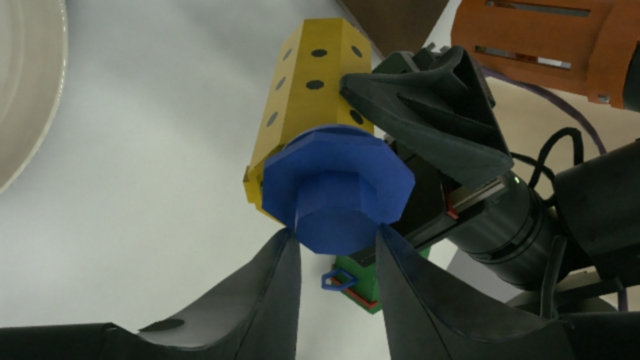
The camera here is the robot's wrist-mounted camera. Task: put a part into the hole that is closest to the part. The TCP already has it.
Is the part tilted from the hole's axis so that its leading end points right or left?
left

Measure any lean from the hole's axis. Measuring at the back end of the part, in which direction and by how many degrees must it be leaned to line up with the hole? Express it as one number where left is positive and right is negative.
+3.6°

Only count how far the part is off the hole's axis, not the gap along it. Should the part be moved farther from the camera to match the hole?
Yes

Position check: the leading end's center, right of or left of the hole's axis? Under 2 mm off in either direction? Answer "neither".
right

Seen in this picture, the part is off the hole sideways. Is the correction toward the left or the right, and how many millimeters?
Toward the left, 6.8 mm

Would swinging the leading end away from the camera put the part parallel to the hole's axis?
yes

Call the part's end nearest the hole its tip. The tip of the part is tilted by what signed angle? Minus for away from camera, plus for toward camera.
+4.7°
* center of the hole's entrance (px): (312, 192)
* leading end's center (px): (334, 162)
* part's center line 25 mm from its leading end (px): (336, 222)
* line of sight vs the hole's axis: 45.1°
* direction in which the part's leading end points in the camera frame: [0.00, -0.75, 0.67]
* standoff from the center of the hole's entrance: 3.1 mm
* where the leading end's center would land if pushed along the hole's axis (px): (335, 156)
